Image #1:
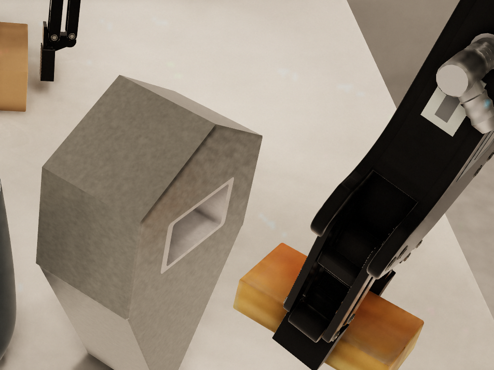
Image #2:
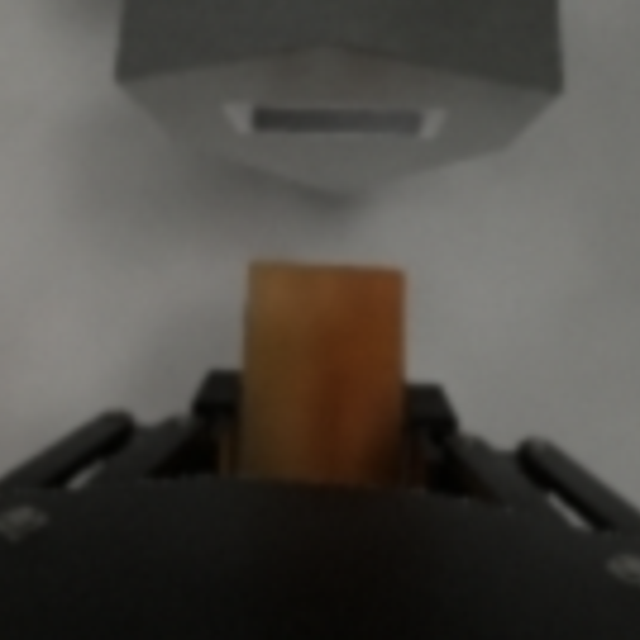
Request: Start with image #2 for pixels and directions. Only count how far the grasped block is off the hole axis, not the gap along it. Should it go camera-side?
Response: Yes.
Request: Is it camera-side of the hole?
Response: No.
